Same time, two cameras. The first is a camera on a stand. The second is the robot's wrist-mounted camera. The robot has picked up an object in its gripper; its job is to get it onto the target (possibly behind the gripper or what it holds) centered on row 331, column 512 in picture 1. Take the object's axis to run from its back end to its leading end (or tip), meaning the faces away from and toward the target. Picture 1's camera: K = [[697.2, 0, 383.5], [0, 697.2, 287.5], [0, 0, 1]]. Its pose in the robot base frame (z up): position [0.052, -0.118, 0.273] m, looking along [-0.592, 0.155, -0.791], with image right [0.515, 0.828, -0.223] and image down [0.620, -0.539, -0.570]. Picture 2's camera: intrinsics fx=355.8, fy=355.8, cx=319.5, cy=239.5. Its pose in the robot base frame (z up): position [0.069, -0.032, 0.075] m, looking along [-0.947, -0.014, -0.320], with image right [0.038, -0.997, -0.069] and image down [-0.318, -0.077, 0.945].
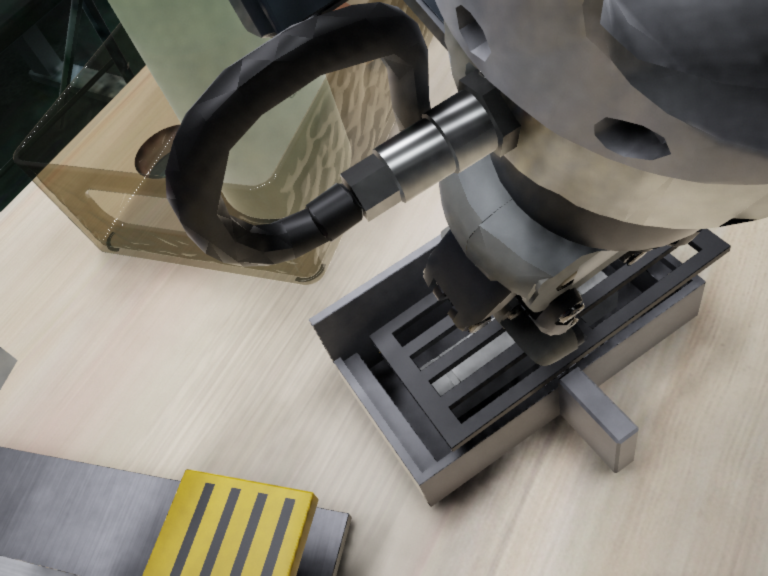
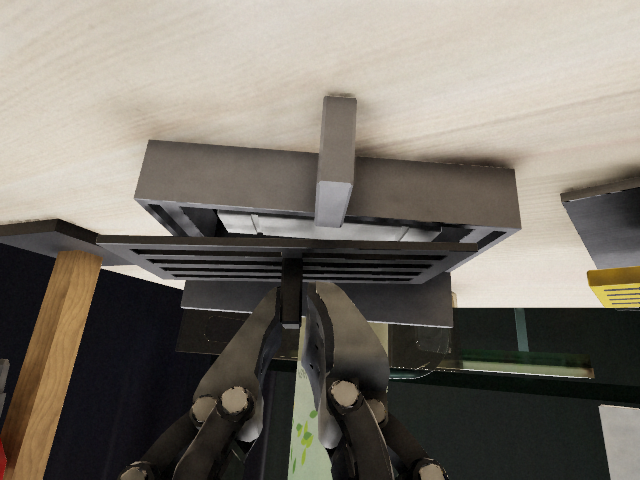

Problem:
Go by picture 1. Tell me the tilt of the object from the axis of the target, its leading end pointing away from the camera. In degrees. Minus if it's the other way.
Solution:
+1

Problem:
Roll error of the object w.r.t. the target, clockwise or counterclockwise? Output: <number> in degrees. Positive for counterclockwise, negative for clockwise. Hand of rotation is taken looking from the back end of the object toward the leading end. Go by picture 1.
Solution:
-1

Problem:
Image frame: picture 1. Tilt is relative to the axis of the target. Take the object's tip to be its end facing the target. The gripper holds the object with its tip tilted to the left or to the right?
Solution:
The tip is tilted to the right.

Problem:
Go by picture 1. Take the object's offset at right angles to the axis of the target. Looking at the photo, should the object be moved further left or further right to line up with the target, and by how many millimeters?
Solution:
Further left, 13 mm

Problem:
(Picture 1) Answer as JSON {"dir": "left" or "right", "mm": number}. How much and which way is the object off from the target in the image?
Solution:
{"dir": "right", "mm": 13}

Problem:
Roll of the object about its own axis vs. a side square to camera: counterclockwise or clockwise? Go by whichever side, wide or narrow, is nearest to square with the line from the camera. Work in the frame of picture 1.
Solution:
counterclockwise

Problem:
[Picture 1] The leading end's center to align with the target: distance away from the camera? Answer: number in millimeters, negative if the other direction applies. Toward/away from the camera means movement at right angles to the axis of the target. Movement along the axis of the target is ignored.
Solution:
-5

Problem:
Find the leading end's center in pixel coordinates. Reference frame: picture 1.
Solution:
[542, 297]

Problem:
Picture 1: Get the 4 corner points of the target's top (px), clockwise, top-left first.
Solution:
[437, 353], [552, 275], [588, 308], [468, 392]

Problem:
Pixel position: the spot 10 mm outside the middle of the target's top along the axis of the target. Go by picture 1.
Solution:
[510, 318]

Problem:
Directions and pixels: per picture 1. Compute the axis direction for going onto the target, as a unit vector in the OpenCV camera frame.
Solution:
[0.22, 0.57, 0.79]

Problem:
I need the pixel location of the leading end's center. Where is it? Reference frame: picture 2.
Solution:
[293, 260]

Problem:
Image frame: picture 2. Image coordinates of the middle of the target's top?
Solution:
[328, 232]

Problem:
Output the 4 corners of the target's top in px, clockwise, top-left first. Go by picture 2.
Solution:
[257, 217], [402, 229], [390, 245], [263, 235]

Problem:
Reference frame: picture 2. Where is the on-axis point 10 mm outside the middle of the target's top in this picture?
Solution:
[327, 254]

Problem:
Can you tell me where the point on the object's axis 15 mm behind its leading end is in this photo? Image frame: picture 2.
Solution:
[292, 295]

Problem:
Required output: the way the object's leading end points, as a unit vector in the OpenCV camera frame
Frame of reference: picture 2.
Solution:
[0.01, -0.95, 0.30]

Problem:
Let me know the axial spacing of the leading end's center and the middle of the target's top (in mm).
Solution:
15

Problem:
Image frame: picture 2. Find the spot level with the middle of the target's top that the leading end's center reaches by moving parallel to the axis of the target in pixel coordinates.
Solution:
[296, 228]

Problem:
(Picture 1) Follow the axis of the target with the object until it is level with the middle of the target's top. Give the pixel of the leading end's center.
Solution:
[544, 317]

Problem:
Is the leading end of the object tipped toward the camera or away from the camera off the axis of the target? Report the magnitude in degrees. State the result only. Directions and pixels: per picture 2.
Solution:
1 degree toward

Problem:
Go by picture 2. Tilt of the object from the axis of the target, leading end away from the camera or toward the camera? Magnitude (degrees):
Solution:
1 degree toward
